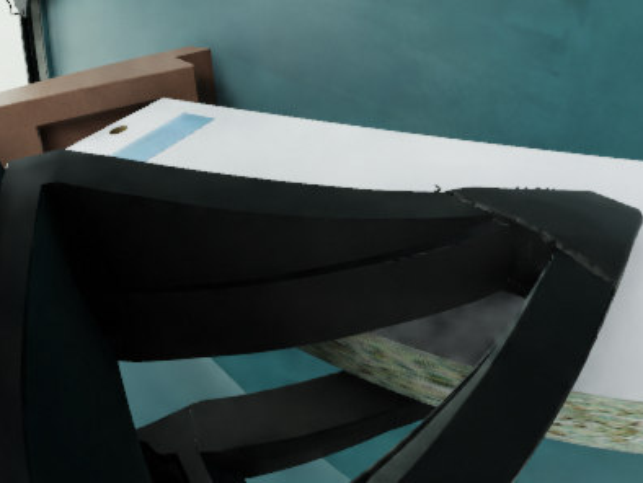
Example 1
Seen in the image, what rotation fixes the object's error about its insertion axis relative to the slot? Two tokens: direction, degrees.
clockwise 8
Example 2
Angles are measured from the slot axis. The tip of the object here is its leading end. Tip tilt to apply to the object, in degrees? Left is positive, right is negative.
-19°
